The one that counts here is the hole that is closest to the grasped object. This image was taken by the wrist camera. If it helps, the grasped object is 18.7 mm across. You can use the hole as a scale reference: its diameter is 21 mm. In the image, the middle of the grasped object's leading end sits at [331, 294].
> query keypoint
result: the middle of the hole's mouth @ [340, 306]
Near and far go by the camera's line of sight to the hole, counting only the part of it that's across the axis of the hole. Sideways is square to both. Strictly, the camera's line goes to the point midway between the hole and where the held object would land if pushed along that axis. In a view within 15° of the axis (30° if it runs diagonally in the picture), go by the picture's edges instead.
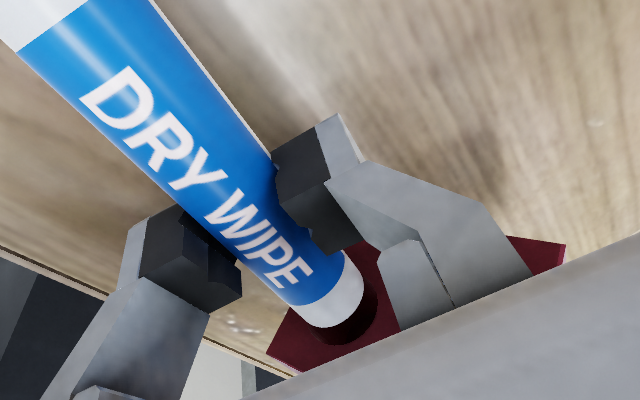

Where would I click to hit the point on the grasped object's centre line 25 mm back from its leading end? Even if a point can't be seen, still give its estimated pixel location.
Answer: [280, 238]
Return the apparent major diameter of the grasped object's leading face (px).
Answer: 72
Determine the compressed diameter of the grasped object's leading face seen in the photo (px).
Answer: 56
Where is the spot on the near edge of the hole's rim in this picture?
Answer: [364, 332]
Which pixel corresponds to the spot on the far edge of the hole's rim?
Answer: [319, 283]
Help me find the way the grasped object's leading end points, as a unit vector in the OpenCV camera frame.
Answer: [0.46, 0.64, 0.61]
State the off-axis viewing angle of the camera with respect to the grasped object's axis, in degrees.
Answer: 41
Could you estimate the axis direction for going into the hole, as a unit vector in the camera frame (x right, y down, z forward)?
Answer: [0.43, 0.60, 0.67]
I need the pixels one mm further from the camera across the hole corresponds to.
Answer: 3.2
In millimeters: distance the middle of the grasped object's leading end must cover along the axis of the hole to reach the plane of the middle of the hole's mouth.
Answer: 7 mm
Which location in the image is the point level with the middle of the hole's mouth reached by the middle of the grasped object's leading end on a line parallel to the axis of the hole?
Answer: [341, 305]
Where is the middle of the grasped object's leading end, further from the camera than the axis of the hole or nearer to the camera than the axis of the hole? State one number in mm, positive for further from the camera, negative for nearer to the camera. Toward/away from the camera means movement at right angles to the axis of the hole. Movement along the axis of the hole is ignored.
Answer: 0
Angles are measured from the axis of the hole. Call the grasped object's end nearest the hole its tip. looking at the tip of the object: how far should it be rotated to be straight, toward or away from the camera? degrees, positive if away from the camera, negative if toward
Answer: +4°
